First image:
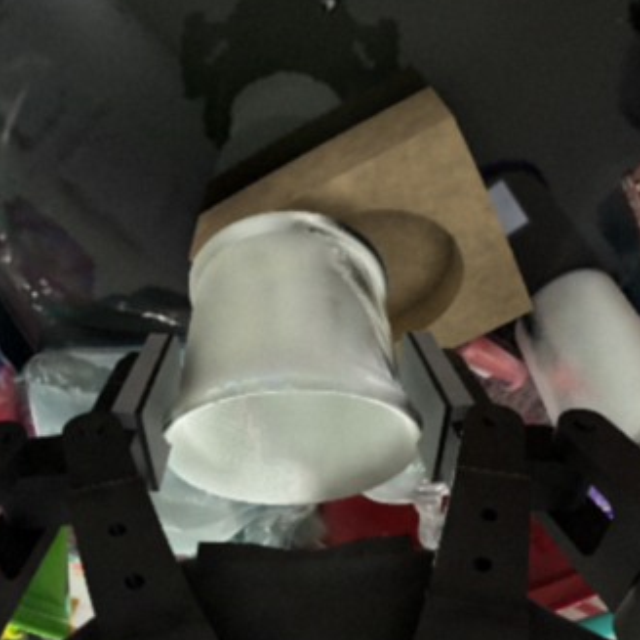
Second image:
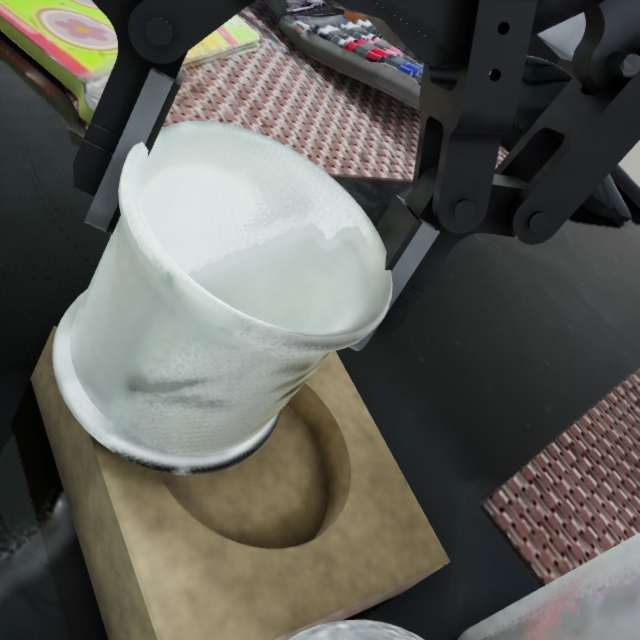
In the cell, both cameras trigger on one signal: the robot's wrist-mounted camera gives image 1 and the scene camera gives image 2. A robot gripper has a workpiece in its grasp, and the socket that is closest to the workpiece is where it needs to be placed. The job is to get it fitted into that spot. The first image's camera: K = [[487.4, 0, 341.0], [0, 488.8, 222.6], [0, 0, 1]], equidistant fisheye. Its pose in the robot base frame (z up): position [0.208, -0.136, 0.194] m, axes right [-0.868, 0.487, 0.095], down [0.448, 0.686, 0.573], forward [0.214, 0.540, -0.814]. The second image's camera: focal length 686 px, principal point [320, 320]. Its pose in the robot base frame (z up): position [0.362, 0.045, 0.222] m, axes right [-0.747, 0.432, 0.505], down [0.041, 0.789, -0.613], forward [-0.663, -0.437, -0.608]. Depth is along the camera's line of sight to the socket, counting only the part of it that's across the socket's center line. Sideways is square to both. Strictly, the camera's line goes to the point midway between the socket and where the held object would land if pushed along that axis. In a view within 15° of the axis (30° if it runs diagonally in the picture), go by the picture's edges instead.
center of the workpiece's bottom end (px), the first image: [288, 288]
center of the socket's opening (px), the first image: [374, 286]
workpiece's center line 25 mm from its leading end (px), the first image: [289, 348]
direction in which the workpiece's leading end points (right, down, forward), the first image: [-0.08, -0.60, 0.80]
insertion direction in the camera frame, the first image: [-0.09, -0.57, 0.81]
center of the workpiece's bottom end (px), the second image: [173, 371]
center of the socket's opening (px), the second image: [255, 440]
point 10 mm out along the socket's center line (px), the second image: [271, 422]
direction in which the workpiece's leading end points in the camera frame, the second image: [-0.50, 0.59, 0.63]
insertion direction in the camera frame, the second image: [-0.51, 0.61, 0.61]
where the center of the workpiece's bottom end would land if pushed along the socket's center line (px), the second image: [163, 386]
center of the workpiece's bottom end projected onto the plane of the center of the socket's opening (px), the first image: [288, 274]
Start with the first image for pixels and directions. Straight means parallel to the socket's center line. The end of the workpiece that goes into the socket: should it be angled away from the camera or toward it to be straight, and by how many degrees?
Away from the camera, 2°
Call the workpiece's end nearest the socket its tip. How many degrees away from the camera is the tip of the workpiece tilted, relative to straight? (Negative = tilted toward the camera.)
-2°
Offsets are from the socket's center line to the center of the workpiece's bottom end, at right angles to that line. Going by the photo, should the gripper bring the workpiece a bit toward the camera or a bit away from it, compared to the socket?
A bit away from the camera, 10.6 mm.
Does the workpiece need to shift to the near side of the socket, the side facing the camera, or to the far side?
far
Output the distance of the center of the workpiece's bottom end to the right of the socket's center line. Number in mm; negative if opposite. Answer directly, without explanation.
-28.8
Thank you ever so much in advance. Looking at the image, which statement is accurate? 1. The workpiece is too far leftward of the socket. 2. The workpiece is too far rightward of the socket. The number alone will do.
1
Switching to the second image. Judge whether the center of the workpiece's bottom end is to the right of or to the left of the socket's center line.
left
